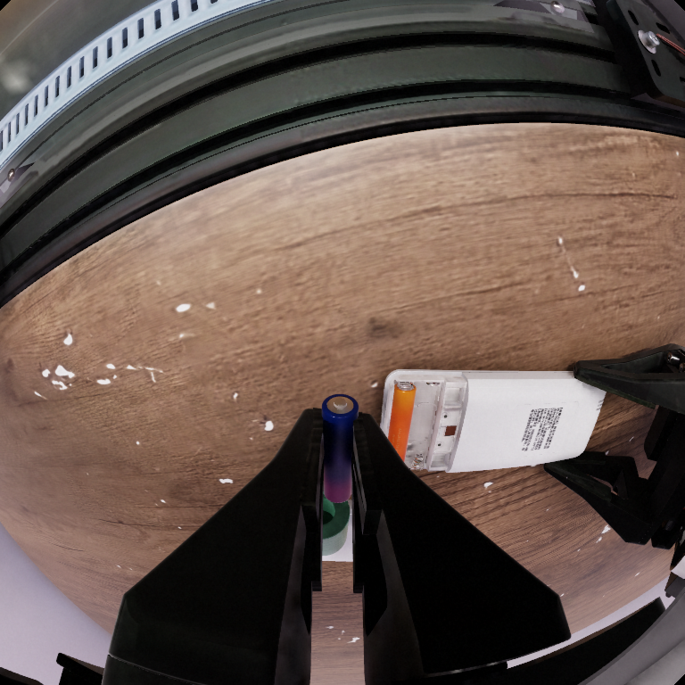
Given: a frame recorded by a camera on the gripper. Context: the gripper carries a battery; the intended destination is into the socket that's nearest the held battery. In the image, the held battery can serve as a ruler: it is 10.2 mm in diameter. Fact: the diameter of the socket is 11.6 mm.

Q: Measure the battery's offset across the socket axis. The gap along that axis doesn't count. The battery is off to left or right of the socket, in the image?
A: Right
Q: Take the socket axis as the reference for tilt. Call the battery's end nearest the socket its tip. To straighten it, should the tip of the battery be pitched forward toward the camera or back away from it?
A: The tip should be pitched back away from the camera.
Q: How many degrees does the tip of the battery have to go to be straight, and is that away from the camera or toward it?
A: 12°, away from the camera
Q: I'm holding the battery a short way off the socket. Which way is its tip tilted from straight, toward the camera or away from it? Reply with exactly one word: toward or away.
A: toward
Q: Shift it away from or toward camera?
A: Toward
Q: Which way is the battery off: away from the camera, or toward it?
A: away
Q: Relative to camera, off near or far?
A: Far
